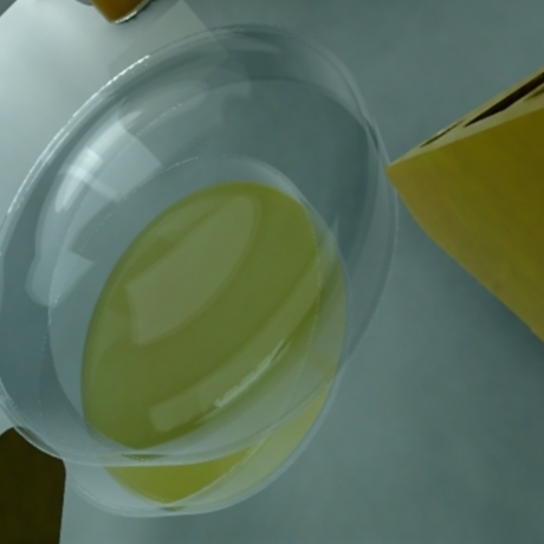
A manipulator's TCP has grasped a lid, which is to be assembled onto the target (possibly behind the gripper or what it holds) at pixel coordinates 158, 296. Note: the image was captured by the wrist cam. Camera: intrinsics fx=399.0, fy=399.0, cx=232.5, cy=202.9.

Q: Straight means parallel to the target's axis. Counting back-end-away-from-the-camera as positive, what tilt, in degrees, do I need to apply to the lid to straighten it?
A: 5 degrees
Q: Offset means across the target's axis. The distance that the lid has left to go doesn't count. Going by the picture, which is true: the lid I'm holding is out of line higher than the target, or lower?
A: higher
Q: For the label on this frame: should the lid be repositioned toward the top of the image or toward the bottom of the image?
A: Bottom
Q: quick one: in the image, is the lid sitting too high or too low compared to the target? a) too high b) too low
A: a
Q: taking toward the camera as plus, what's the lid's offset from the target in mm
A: +7.4 mm
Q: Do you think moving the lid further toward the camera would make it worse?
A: Yes
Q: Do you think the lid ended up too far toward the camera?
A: Yes
